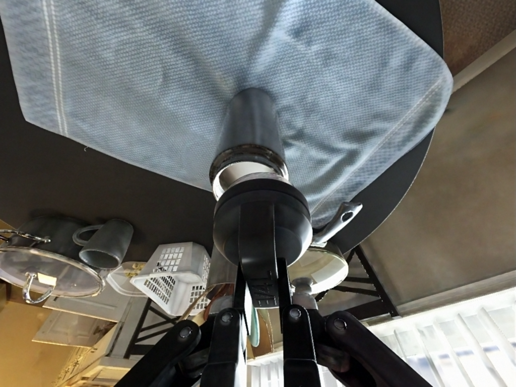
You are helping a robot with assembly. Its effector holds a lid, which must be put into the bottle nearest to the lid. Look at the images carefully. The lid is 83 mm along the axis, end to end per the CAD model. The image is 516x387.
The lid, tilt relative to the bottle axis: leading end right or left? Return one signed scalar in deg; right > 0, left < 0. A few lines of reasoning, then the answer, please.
Leading end at x=261, y=203
50 mm back along its center line: x=262, y=248
If it were straight, that would be at x=263, y=251
The difference has a component of 0.6 px left
At about 1.37 px/mm, that's 0.6 / 1.37 = 0.4 mm
Its rear end leans asin(0.4 / 50) = 0° that way
Answer: 0
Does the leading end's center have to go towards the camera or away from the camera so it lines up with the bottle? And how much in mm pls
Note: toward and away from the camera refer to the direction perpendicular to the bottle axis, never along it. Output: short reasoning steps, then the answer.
Leading end at x=261, y=203, bottle at x=248, y=191
Gap along the axis ≈ 24.3 mm
Pushed straight in, it lands at x=261, y=186
Its miss has a component of 4.8 px towards the camera
Scale that way ≈ 0.75 px/mm
Offset = 4.8 / 0.75 = 6.4 mm
Answer: Away, 6.4 mm
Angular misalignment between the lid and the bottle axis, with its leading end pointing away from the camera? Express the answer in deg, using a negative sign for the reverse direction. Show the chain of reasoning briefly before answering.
Leading end at x=261, y=203
50 mm back along its center line: x=262, y=248
If it were straight, that would be at x=263, y=251
The difference has a component of 3.2 px towards the camera
At about 0.78 px/mm, that's 3.2 / 0.78 = 4.1 mm
Its rear end leans asin(4.1 / 50) = 5° that way, so its leading end points away from the camera
Answer: 5
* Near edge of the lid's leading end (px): x=262, y=171
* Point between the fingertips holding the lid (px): x=263, y=269
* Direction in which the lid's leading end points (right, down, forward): [0.00, -0.60, 0.80]
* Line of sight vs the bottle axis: 41°
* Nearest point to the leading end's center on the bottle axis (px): x=247, y=208
